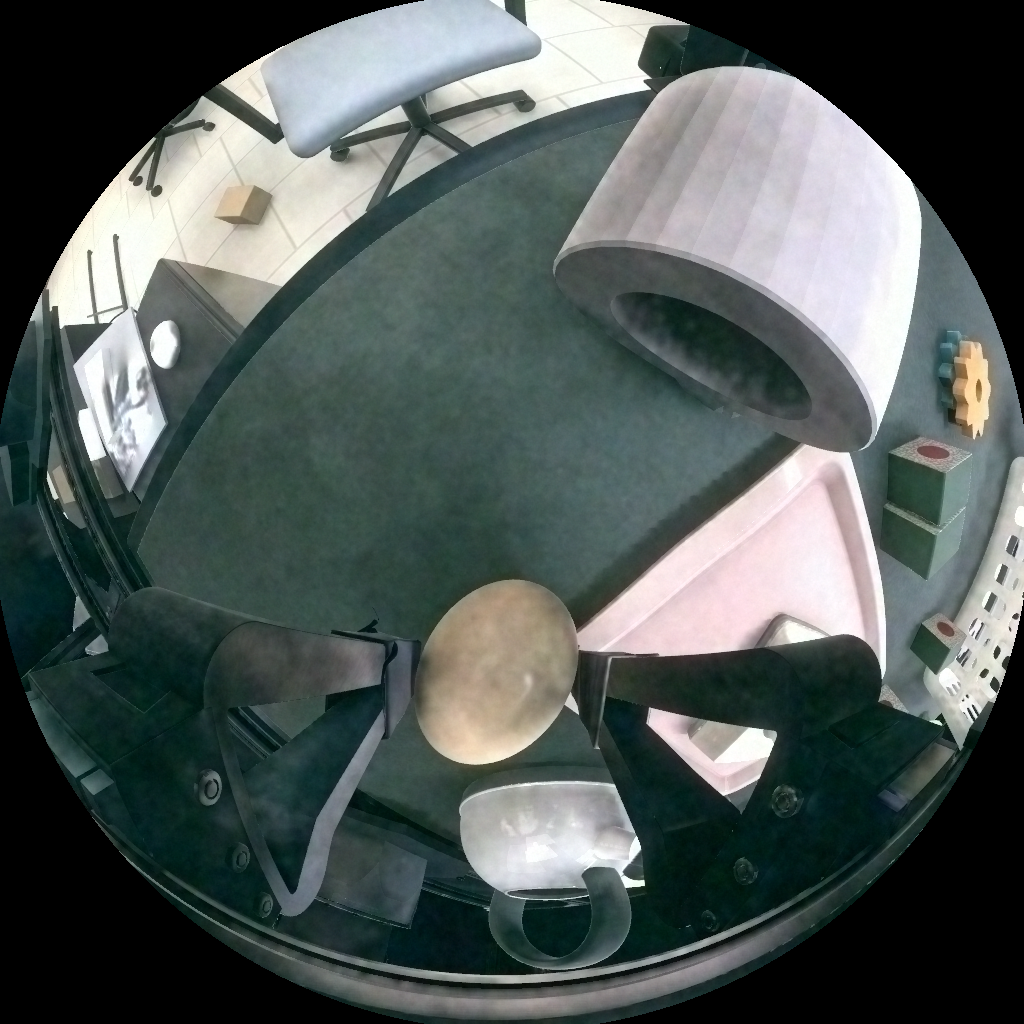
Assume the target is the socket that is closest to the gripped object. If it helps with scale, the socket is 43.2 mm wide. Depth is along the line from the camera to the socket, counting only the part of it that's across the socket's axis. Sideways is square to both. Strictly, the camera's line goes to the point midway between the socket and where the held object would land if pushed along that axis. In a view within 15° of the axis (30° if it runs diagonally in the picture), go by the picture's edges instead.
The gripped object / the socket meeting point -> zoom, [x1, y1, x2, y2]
[300, 170, 920, 790]
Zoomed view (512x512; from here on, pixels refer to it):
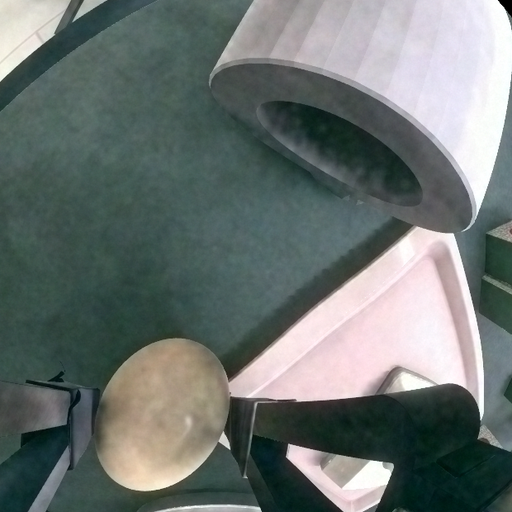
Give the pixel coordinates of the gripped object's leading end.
(199, 345)
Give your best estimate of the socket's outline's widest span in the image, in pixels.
188 px
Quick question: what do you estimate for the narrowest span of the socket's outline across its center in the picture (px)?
56 px
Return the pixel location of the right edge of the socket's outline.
(413, 206)
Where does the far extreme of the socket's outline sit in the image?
(326, 173)
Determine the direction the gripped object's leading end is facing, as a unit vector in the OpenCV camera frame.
[0.43, -0.90, -0.12]
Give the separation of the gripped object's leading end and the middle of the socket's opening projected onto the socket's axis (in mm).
63.2 mm
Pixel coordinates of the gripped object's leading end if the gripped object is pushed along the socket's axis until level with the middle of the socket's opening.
(308, 151)
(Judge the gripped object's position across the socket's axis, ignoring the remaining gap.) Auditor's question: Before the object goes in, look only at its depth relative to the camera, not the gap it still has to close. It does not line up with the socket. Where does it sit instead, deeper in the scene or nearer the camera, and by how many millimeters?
Deeper in the scene, 9.0 mm
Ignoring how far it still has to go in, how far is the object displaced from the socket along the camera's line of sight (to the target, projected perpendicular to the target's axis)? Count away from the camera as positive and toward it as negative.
+9.0 mm
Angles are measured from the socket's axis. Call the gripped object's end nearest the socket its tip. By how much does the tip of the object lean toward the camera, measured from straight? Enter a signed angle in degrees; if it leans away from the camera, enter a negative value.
-12°
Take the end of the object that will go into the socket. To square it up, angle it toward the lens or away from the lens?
Toward the lens
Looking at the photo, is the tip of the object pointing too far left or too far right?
It's pointing too far left.
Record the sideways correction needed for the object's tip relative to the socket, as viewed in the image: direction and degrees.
Right, 5°
